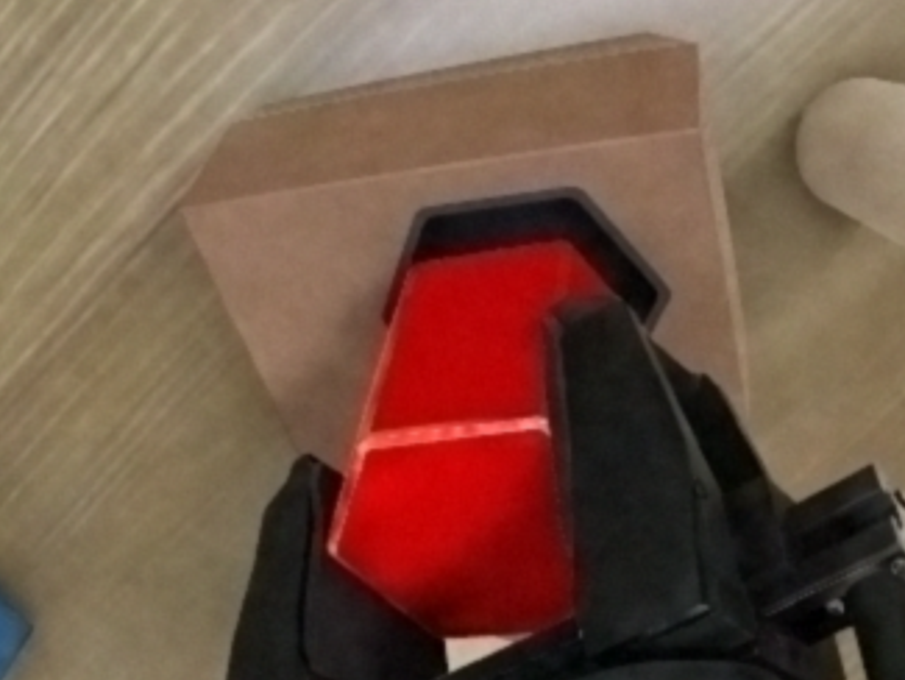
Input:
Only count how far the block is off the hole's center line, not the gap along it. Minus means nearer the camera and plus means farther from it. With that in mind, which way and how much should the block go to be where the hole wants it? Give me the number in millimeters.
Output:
+2.3 mm

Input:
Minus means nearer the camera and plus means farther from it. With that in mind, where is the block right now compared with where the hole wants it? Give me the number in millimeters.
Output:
-2.3 mm

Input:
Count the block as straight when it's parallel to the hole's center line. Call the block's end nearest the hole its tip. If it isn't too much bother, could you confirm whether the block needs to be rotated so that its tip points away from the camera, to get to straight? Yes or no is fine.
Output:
No
